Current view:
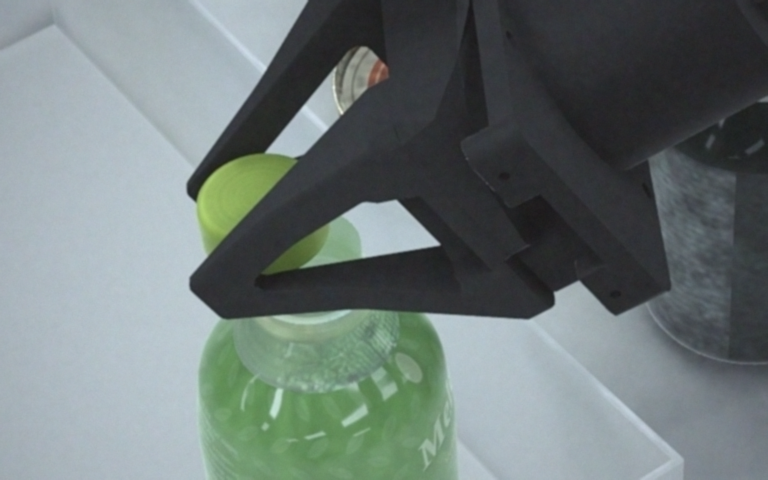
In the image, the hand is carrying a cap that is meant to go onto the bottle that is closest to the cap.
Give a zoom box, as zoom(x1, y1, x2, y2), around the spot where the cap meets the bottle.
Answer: zoom(80, 80, 420, 420)
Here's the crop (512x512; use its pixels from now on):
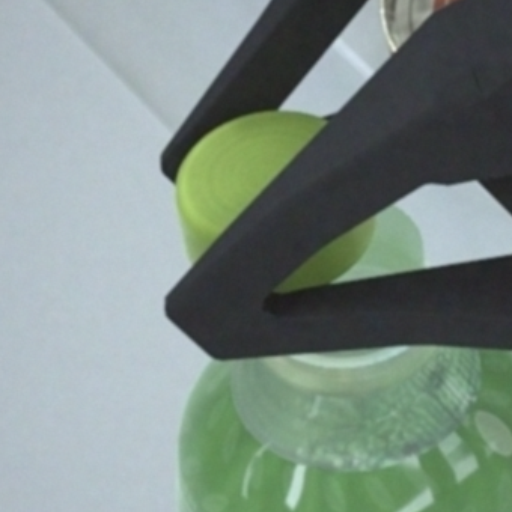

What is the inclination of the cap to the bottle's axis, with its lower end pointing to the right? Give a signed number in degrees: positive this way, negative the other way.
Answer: 3

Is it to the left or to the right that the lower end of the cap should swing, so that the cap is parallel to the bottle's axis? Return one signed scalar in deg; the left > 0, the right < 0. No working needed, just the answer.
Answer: 3

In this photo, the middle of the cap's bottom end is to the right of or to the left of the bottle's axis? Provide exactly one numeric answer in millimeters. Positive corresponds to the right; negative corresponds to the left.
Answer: -9.1

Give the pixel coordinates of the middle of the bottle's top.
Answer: [342, 253]

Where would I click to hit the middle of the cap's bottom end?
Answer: [279, 227]

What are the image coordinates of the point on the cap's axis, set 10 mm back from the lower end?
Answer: [270, 182]

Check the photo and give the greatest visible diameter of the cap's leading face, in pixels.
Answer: 195

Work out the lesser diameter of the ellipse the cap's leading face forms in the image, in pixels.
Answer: 139

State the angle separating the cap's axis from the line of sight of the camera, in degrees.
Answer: 44

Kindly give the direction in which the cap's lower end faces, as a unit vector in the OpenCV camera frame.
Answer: [0.12, 0.68, 0.73]

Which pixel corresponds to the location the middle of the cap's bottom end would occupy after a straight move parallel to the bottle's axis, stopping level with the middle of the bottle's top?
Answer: [283, 258]
